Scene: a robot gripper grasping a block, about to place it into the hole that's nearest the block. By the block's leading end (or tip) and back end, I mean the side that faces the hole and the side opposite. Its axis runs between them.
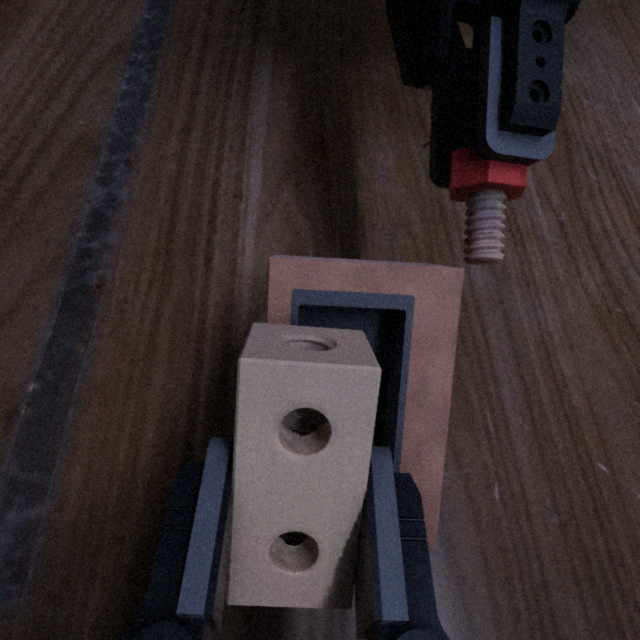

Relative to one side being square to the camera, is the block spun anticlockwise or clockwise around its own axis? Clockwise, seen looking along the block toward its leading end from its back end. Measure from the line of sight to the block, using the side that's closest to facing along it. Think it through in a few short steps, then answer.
Across its leading end, its midline runs from (246, 428) to (351, 434)
Square to the camera, that would run from (245, 431) to (352, 430)
So it's rolled about 4° clockwise
Final answer: clockwise
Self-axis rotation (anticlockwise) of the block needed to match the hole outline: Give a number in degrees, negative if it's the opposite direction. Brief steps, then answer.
Across its leading end, its midline runs from (246, 428) to (351, 434)
Matched to the hole, that would run from (245, 429) to (351, 433)
So it's rolled about 2° clockwise
Final answer: 2
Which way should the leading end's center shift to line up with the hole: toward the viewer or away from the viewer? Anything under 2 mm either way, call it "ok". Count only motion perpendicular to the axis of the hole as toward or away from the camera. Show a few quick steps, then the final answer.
Leading end at (299, 431), hole at (345, 412)
Gap along the axis ≈ 6.0 mm
Pushed straight in, it lands at (299, 423)
Its miss has a component of 4.4 px away from the viewer
Scale that way ≈ 3.26 px/mm
Offset = 4.4 / 3.26 = 1.3 mm
Final answer: ok
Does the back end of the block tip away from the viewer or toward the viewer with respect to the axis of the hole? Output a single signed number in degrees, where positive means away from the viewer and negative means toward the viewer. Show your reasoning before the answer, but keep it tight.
If it were straight, the block would be seen about 22° from end-on
It's seen about 27° from end-on
Its back end leans 27 - 22 = 5° away from the viewer, so its leading end points toward the viewer
Final answer: 5
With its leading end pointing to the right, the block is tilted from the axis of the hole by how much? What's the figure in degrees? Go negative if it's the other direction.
1
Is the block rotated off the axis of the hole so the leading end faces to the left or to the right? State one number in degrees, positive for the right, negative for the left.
1
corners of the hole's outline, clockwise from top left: (298, 304), (406, 309), (389, 513), (288, 510)
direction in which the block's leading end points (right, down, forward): [-0.04, -0.25, 0.97]
